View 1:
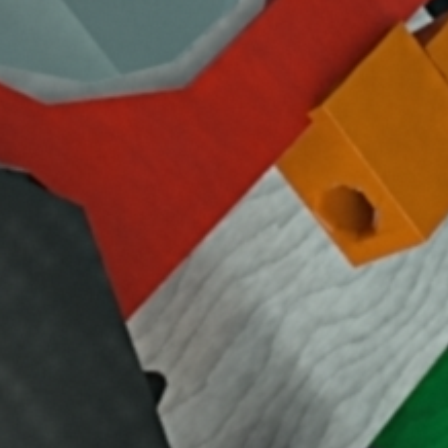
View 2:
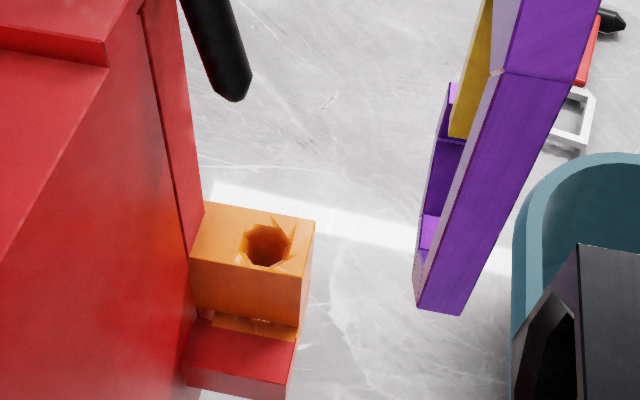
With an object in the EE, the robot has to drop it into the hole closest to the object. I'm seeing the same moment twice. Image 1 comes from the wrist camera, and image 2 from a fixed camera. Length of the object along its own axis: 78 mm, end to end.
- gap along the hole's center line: 46.9 mm
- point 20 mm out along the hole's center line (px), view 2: (264, 194)
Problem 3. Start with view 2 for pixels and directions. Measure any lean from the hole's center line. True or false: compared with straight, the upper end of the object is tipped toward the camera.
False
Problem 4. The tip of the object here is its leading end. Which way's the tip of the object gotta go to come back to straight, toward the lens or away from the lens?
Away
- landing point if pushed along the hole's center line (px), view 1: (329, 192)
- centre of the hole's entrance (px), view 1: (345, 213)
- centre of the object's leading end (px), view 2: (237, 97)
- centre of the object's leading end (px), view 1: (160, 379)
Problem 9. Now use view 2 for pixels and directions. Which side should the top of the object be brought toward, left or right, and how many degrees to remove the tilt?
Right, 13°
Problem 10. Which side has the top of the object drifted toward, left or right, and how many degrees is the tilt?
Left, 13°
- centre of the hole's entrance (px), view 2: (265, 246)
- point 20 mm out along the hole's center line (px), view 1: (277, 289)
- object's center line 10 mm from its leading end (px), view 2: (221, 49)
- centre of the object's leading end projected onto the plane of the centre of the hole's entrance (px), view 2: (246, 244)
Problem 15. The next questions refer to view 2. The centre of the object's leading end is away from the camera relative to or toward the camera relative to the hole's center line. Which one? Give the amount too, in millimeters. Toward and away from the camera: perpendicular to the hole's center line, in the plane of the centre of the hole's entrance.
1.0 mm away
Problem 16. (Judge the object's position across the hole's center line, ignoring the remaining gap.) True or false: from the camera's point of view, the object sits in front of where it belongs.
False
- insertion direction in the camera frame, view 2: [-0.06, 0.59, 0.80]
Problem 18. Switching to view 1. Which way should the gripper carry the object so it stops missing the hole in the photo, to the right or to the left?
It should carry it to the right.
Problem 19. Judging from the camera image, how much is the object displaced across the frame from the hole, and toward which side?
4.2 mm toward the left
